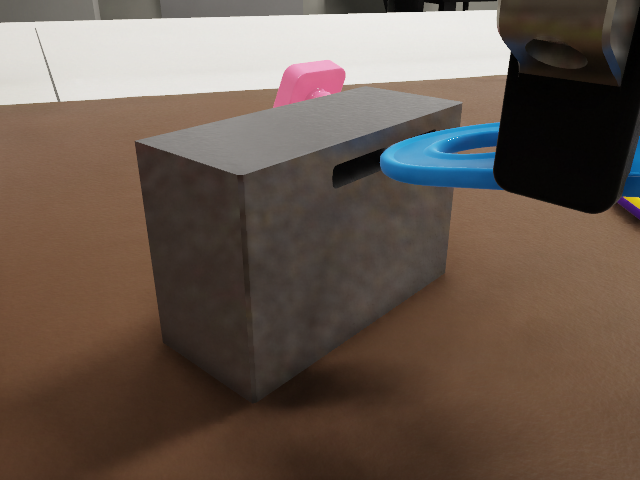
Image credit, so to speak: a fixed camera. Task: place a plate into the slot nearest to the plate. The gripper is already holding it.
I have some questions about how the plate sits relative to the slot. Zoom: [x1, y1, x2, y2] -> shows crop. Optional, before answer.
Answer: [290, 50, 560, 320]
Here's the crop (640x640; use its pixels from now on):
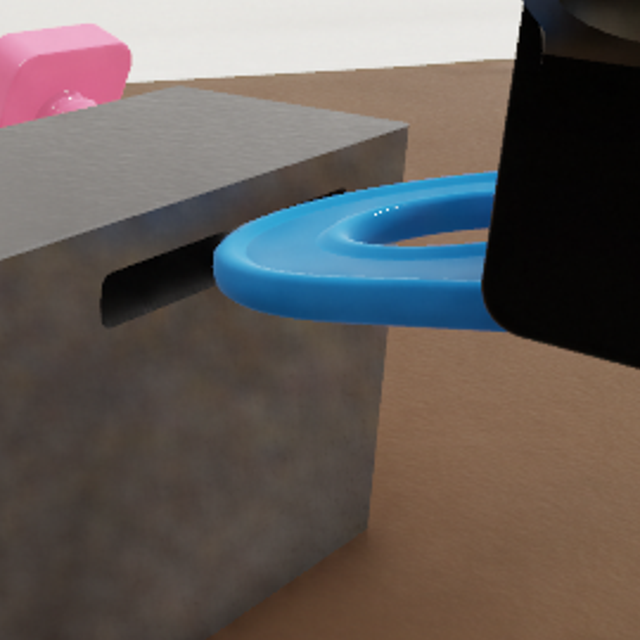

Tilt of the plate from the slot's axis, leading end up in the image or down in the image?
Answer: Down

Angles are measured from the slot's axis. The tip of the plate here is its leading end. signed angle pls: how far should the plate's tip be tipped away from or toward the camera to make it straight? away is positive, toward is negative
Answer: -2.9°

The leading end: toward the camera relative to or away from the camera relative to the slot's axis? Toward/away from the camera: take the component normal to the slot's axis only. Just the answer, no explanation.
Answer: Toward

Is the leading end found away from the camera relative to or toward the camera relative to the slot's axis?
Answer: Toward

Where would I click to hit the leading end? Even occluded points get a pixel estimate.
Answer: (255, 235)

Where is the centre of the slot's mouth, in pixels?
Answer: (236, 252)

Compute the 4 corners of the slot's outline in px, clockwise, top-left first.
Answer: (100, 276), (349, 185), (345, 233), (99, 332)

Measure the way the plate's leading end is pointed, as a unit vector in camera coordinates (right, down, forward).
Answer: [-0.74, -0.11, 0.66]

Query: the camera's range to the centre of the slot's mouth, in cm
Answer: 16.8 cm

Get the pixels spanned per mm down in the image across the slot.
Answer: 8.6

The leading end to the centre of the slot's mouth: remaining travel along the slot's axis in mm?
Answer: 5 mm

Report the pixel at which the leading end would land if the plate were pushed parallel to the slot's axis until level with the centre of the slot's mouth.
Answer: (221, 227)
